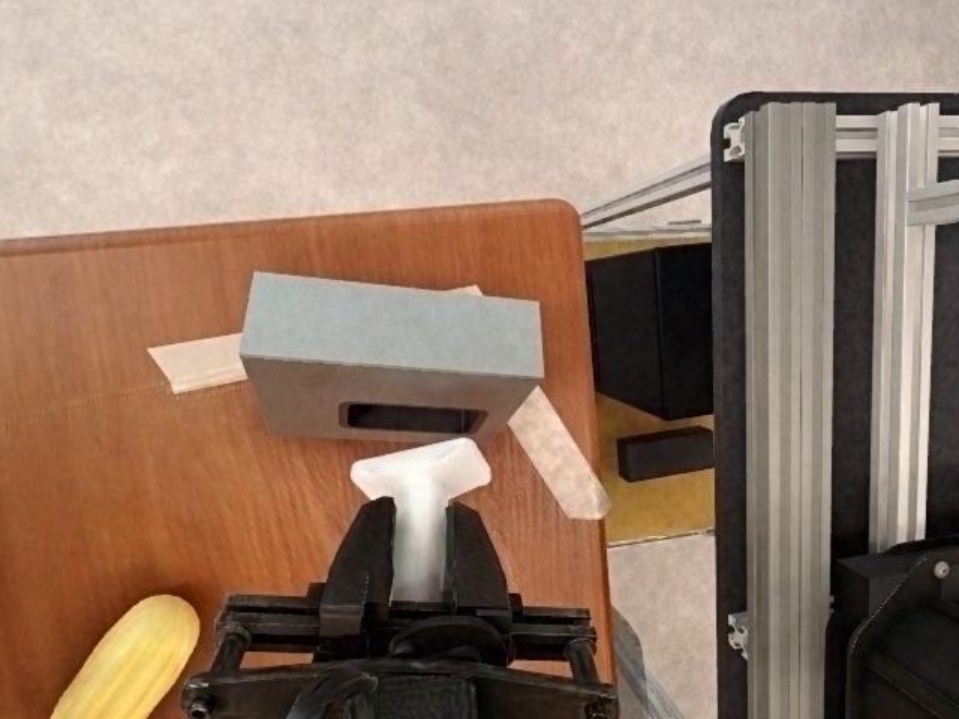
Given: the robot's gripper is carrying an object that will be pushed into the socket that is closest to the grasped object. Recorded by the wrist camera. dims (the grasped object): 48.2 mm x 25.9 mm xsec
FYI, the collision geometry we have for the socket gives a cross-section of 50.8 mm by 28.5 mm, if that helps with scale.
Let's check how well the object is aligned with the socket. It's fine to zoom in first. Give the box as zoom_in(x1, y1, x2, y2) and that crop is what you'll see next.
zoom_in(210, 310, 540, 640)
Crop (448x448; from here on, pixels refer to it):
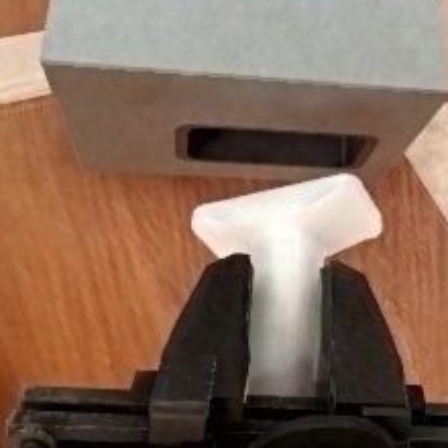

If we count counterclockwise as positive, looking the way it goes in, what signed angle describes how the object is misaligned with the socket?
31°

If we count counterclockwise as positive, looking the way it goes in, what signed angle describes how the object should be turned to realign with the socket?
-31°

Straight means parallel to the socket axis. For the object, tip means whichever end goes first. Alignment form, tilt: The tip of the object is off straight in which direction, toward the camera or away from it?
The tip is off straight by 18° away from the camera.

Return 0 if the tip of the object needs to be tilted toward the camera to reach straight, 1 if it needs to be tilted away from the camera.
0

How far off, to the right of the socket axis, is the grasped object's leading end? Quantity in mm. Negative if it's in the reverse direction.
4.2

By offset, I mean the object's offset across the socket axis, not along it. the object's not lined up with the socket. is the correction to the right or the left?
to the left

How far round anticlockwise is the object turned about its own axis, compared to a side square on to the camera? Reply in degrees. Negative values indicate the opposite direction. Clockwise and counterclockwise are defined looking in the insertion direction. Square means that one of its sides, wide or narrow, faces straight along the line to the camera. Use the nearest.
24

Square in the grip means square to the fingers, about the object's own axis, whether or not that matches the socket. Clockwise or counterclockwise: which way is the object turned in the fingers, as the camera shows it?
counterclockwise

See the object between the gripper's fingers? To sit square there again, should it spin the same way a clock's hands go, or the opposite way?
It should spin the same way as a clock's hands, by 27°.

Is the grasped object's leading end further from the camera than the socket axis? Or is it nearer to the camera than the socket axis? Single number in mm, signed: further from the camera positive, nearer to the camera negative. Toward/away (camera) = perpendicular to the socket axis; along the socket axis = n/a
-7.0

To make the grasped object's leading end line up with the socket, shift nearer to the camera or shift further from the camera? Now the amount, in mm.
7.0 mm further
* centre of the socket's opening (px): [275, 148]
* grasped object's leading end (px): [288, 213]
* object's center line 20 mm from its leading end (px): [285, 279]
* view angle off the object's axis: 58°

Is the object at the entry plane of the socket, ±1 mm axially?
no
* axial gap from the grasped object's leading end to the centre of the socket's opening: 21.1 mm
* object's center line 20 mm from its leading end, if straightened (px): [285, 287]
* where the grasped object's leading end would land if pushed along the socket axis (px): [290, 141]
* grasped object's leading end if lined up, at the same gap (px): [272, 219]
